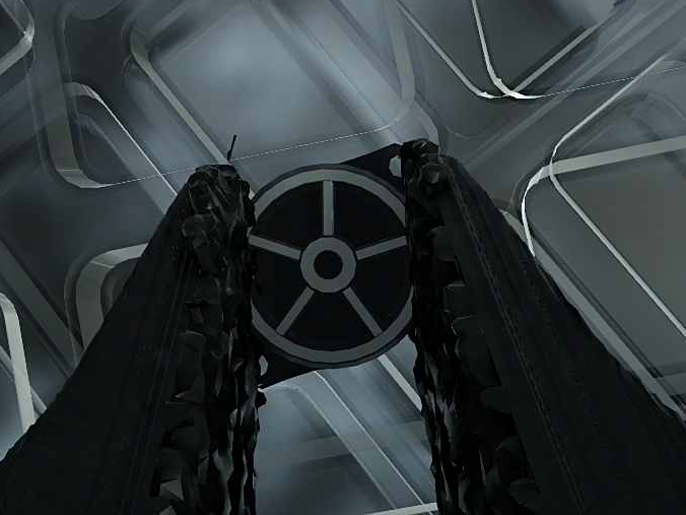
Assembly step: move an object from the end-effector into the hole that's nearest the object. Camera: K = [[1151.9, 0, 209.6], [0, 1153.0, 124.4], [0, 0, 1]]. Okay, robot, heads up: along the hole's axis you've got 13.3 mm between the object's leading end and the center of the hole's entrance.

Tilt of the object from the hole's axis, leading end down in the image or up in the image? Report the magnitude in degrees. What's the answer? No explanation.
0.5° down
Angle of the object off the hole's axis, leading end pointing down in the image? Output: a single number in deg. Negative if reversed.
+0.5
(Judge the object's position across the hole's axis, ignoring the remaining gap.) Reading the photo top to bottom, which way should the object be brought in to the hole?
Toward the bottom
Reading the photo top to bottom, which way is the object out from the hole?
Toward the top
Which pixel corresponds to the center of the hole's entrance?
(273, 341)
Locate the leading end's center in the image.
(329, 265)
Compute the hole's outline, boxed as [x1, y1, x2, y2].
[62, 180, 496, 501]
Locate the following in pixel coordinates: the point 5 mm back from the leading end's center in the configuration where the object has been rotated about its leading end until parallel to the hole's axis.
(328, 265)
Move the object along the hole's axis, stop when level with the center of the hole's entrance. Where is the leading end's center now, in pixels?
(330, 266)
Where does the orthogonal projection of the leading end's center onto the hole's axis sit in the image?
(264, 349)
